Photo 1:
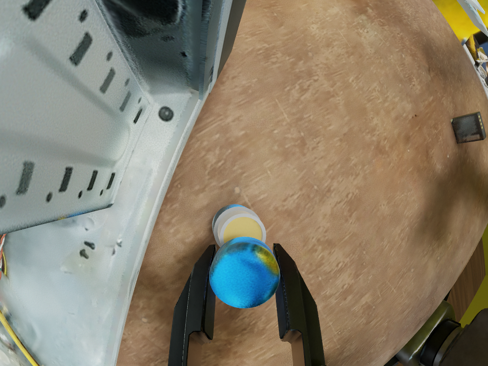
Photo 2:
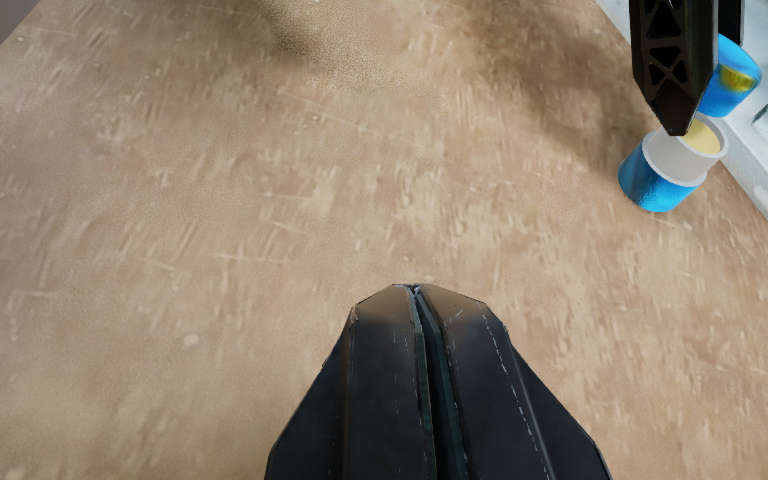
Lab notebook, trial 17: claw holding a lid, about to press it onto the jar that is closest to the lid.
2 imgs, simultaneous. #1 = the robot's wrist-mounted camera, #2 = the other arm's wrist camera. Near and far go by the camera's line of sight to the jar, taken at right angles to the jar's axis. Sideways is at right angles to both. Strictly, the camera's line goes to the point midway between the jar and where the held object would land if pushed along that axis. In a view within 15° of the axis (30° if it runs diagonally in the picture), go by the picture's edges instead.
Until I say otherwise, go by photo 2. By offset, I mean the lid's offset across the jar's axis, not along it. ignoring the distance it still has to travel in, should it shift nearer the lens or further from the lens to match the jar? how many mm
nearer the lens, 2.0 mm

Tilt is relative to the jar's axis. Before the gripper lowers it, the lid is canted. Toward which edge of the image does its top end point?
Right

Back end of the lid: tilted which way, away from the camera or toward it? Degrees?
Away from the camera, 11°

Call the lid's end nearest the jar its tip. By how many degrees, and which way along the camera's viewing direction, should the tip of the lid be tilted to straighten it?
11° away from the camera

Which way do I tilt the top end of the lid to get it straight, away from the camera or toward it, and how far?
Toward the camera, 11 degrees

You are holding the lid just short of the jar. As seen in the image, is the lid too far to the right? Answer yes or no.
No
